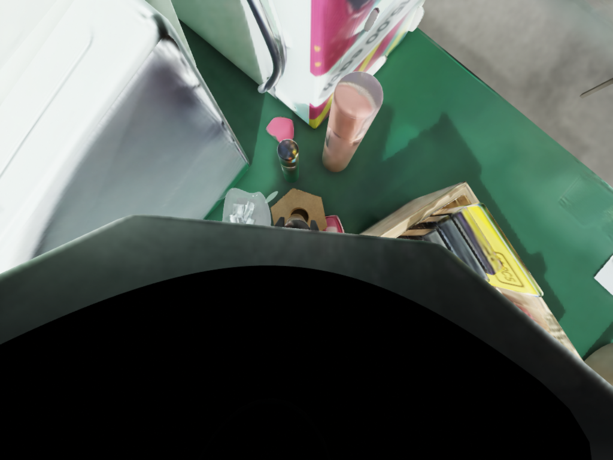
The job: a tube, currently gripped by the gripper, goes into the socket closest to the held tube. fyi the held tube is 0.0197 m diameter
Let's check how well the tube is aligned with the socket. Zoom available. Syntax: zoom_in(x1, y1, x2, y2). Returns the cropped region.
zoom_in(220, 190, 320, 290)
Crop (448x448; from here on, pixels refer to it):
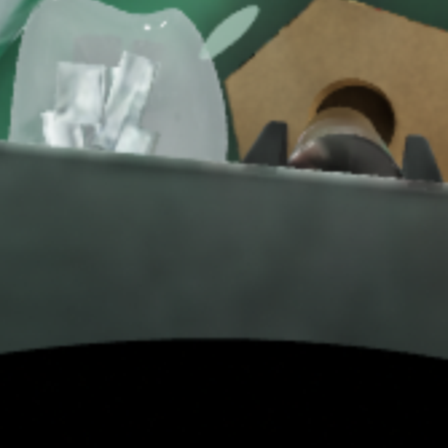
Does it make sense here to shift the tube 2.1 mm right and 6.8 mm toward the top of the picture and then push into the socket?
Not yet. Swing the tube's tail end 4° left and 7° toward the top of the picture, pivoting on its leading end. Then make that move, and guide it straight in.
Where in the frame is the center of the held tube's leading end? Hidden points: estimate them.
(339, 145)
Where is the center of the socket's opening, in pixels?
(351, 122)
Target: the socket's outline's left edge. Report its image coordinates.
(306, 122)
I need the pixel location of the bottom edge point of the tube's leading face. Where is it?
(339, 184)
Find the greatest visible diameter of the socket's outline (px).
89 px
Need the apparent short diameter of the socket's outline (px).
88 px
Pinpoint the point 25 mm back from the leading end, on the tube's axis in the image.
(340, 154)
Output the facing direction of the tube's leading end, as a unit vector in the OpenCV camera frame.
[-0.05, -0.12, 0.99]
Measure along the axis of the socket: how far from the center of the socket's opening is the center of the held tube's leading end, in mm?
Hard to tell when looking along the axis: roughly 0 to 22 mm. A side view would settle it.
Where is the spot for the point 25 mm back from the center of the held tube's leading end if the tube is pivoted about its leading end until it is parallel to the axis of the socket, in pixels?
(331, 140)
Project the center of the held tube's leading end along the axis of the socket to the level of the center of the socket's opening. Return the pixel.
(343, 148)
